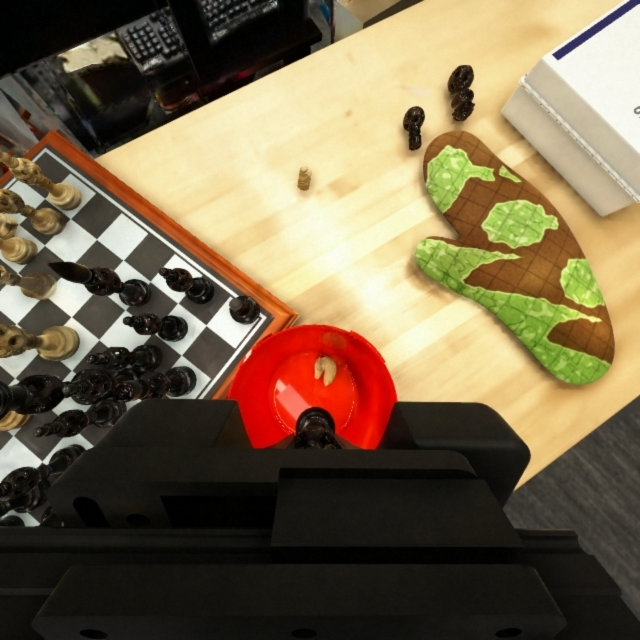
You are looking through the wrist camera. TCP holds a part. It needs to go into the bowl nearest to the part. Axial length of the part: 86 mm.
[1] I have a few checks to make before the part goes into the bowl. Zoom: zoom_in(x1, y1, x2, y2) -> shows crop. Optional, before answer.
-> zoom_in(130, 280, 490, 640)
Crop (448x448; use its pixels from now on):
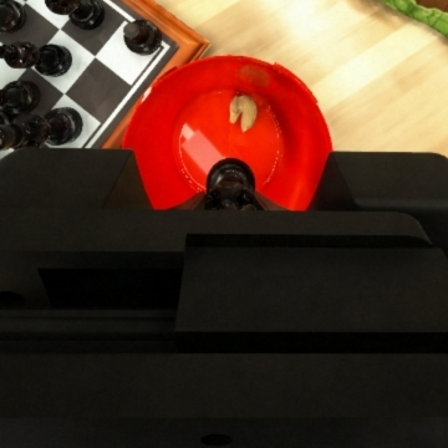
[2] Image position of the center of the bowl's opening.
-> [228, 161]
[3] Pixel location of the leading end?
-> [230, 183]
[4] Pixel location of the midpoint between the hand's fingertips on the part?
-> [227, 198]
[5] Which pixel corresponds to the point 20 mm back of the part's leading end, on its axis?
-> [231, 193]
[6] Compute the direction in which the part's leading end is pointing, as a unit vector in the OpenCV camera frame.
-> [-0.03, 0.16, 0.99]
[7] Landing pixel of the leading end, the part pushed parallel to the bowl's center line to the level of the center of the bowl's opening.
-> [230, 182]
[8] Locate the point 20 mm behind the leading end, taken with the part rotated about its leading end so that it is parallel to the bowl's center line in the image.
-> [230, 194]
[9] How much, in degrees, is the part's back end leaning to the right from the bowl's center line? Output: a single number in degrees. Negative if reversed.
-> 0
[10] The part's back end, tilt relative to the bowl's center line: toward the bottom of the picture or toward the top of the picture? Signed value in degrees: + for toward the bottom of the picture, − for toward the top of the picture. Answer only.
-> -1
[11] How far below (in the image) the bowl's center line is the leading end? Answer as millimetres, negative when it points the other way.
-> 12.5
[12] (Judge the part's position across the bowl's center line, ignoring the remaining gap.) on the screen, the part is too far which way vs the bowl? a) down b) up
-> a
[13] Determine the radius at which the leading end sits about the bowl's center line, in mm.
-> 12.6
